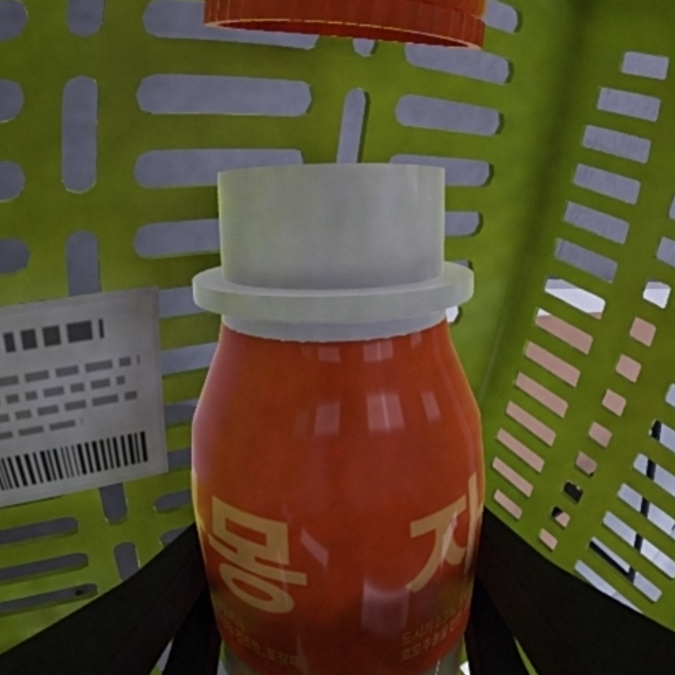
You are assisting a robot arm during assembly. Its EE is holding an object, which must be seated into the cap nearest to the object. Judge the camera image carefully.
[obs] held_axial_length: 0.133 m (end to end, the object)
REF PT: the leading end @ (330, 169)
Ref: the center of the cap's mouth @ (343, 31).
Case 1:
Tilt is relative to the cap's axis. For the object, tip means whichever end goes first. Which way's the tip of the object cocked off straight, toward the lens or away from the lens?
Away
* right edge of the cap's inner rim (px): (467, 47)
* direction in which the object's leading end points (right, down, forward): [-0.01, -0.96, -0.27]
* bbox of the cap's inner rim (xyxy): [216, 20, 467, 47]
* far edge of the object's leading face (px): (332, 173)
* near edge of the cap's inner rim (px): (344, 23)
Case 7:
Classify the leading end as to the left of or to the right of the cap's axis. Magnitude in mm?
0.0 mm
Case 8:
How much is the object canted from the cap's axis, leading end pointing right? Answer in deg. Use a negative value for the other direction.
-6
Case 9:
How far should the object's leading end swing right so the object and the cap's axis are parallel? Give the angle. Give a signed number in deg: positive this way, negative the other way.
6
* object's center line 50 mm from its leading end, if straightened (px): (311, 431)
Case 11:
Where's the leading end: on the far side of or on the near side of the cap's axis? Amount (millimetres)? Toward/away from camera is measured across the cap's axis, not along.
Unclear from this view: somewhere between 12.0 mm to the near side and 5.0 mm to the far side. A closer look or another angle would help.
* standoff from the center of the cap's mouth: 21.0 mm
